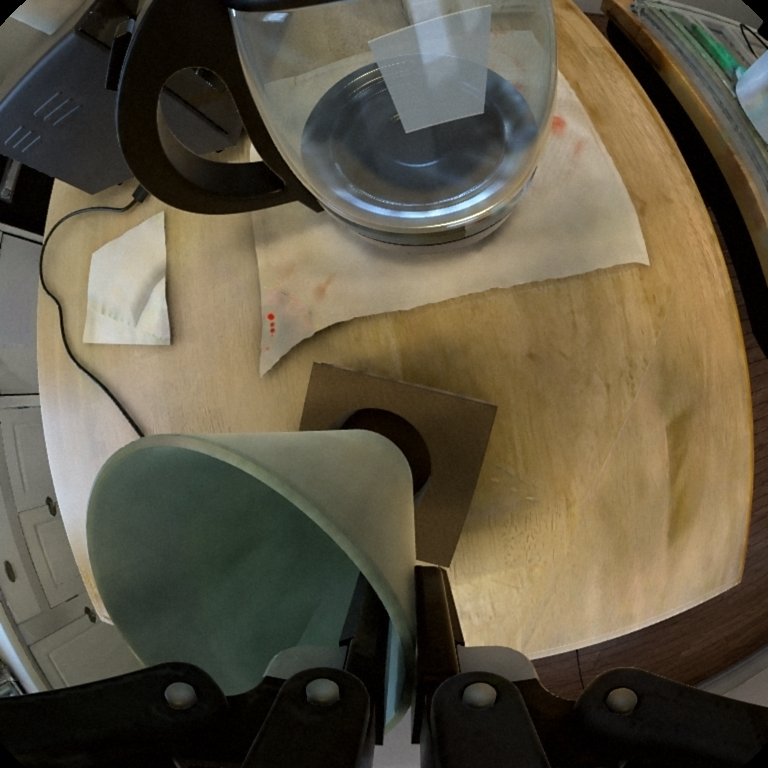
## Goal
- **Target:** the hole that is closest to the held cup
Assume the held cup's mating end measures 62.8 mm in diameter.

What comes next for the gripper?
Move the held cup 0.0017 m to the right and 0.0030 m toward the top of the picture. Then push it straight in.
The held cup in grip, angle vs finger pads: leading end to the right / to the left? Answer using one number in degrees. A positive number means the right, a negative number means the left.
7.8
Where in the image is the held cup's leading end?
(360, 480)
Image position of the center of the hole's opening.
(371, 466)
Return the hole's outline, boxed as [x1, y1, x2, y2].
[316, 407, 431, 521]
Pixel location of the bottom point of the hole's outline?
(372, 521)
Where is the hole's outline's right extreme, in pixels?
(431, 469)
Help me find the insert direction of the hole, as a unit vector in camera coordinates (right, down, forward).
[0.18, 0.00, 0.98]
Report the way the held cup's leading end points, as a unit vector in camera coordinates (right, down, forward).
[0.19, -0.02, 0.98]
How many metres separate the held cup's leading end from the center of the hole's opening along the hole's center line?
0.0195 m
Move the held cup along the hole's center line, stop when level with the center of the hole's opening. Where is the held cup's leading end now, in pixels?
(368, 471)
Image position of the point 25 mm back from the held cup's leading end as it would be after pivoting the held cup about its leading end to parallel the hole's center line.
(346, 495)
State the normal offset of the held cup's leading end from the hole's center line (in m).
0.0034
